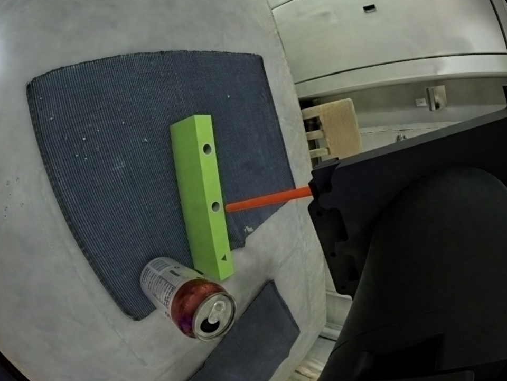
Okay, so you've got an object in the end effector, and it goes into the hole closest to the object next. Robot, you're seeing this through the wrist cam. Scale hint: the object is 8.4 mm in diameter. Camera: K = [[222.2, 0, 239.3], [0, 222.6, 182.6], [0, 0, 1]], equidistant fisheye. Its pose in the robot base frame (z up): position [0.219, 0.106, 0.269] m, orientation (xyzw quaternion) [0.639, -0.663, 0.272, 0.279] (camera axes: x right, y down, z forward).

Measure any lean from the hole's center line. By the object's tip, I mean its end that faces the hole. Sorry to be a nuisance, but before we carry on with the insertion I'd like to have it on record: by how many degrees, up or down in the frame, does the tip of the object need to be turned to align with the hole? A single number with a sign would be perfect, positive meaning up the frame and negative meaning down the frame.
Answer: +12°
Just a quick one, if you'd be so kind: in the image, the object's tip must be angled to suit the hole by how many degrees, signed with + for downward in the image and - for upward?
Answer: -12°
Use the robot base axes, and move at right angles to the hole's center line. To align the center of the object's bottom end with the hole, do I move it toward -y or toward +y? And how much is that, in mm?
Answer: +y, 1.8 mm
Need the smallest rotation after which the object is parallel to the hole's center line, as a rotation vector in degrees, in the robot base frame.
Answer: [2, -12, 0]
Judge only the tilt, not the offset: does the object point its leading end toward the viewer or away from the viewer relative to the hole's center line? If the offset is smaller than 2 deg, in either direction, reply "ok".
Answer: away
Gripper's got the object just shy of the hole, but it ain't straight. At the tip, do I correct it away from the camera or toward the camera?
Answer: Toward
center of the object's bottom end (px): (228, 208)
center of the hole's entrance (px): (215, 206)
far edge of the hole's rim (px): (219, 207)
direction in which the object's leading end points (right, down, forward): [-0.68, 0.21, 0.71]
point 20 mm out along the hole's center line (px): (226, 208)
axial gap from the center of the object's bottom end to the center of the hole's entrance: 19.9 mm
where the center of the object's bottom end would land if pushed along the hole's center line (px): (216, 207)
